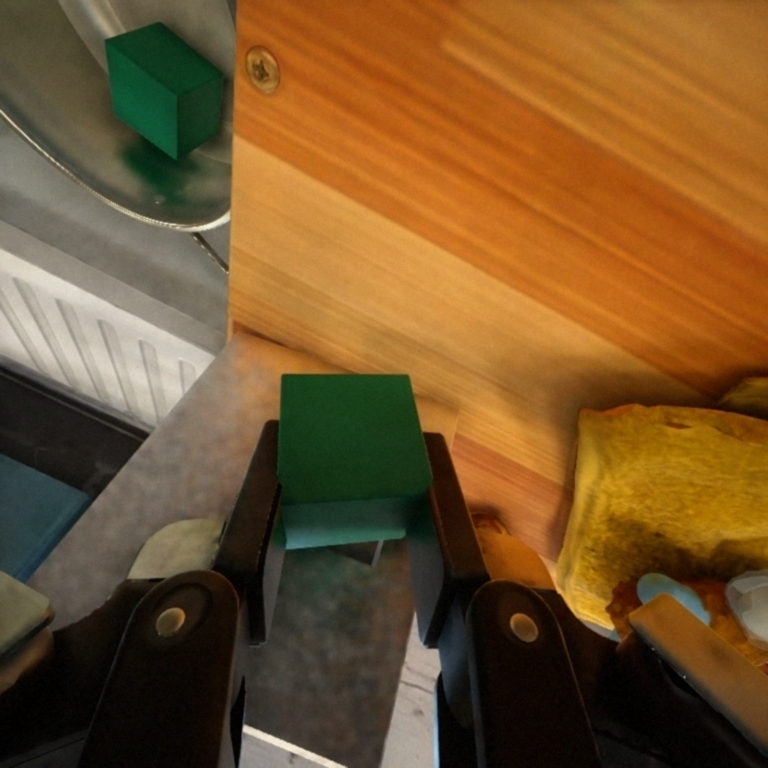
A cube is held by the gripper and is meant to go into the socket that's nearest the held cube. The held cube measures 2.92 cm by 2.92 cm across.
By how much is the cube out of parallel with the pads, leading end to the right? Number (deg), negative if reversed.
-2
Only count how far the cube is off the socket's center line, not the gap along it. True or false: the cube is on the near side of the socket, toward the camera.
True
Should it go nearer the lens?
No
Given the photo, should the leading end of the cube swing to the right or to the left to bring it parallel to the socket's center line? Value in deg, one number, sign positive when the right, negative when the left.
+1
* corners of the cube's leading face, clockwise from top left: (284, 439), (386, 435), (403, 538), (281, 550)
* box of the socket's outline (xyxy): [261, 427, 407, 567]
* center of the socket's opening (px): (340, 490)
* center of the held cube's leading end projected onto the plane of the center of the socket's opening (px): (339, 493)
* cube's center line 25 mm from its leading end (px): (351, 438)
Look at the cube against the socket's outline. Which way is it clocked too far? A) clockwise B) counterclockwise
B
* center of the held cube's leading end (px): (340, 486)
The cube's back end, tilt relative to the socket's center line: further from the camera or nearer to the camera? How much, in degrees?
further, 1°
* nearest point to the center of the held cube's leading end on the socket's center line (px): (341, 483)
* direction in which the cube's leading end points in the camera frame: [-0.18, 0.61, 0.77]
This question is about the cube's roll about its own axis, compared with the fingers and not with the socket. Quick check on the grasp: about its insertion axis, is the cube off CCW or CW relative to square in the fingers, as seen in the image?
CCW
